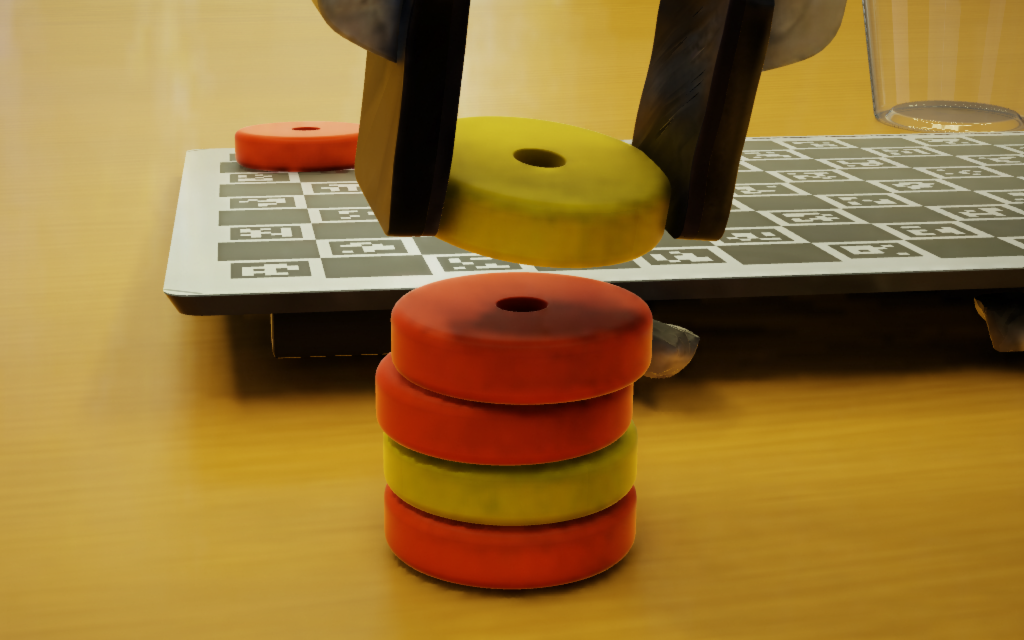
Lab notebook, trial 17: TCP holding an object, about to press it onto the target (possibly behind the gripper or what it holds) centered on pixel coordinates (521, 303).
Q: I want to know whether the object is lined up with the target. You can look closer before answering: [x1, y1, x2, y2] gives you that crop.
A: [350, 90, 800, 540]
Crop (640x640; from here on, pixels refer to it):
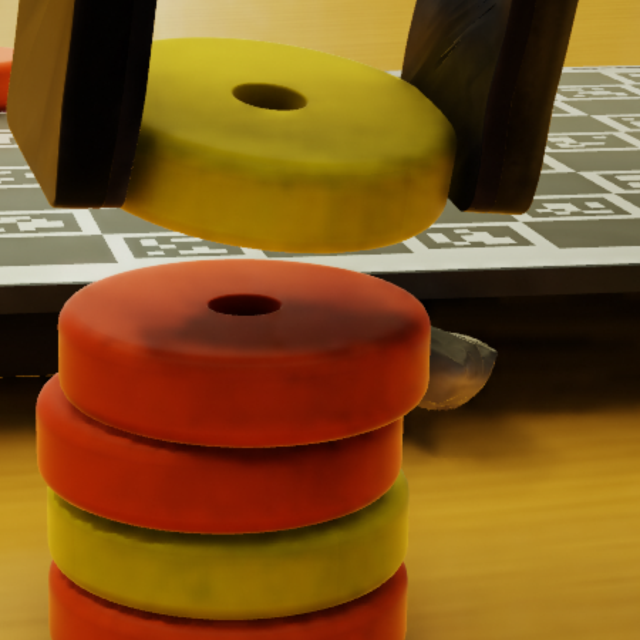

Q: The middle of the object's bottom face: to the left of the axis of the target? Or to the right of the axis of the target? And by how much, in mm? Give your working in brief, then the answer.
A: Lower end at (256, 182), target at (244, 304)
Gap along the axis ≈ 13.0 mm
Pushed straight on, it lands at (255, 307)
Its miss has a component of 10.9 px to the right
Scale that way ≈ 9.82 px/mm
Offset = 10.9 / 9.82 = 1.1 mm
So: right, 1.1 mm

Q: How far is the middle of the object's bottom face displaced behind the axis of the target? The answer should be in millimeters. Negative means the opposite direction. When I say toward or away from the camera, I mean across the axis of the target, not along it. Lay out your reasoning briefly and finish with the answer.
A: Lower end at (256, 182), target at (244, 304)
Gap along the axis ≈ 13.0 mm
Pushed straight on, it lands at (255, 307)
Its miss has a component of 3.0 px toward the viewer
Scale that way ≈ 2.83 px/mm
Offset = 3.0 / 2.83 = 1.1 mm
So: -1.1

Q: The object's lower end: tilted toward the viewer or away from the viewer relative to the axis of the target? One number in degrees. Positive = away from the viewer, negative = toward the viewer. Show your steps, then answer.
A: If it were straight, the object would be seen about 76° from end-on
It's seen about 69° from end-on
Its rear end leans 76 - 69 = 7° toward the viewer, so its lower end points away from the viewer
So: 7

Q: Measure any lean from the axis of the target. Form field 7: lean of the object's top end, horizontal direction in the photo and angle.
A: Right, 7°
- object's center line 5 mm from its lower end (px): (263, 136)
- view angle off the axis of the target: 73°
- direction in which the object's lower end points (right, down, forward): [-0.14, 0.90, 0.41]
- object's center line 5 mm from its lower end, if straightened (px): (257, 133)
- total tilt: 10°
